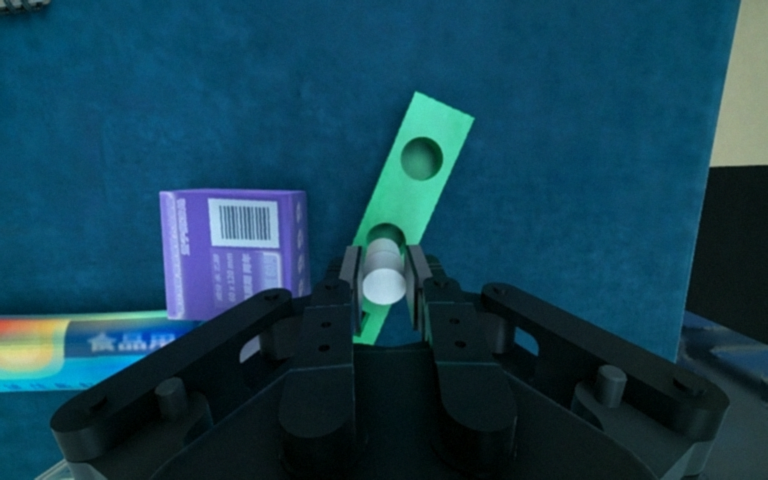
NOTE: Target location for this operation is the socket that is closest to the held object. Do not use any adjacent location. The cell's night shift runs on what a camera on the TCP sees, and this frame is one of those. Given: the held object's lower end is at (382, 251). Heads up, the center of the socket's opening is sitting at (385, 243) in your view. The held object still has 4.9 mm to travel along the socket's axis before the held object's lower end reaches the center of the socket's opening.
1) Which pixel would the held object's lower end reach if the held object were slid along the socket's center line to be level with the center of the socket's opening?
(382, 249)
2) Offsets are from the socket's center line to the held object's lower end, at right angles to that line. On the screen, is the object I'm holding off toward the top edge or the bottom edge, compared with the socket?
bottom
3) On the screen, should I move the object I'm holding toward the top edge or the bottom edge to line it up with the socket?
top
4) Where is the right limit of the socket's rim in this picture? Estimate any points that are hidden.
(406, 243)
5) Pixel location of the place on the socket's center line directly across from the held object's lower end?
(385, 245)
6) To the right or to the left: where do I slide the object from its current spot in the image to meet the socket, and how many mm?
To the right, 1.6 mm
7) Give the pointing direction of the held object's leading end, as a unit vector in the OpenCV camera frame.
[-0.02, -0.51, 0.86]
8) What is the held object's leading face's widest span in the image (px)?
32 px
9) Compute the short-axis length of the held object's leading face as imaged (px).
27 px
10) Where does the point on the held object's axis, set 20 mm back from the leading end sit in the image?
(383, 274)
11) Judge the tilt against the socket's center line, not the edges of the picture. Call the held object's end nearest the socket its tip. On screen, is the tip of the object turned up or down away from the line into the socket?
up
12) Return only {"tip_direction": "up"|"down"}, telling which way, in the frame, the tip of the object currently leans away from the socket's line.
{"tip_direction": "up"}
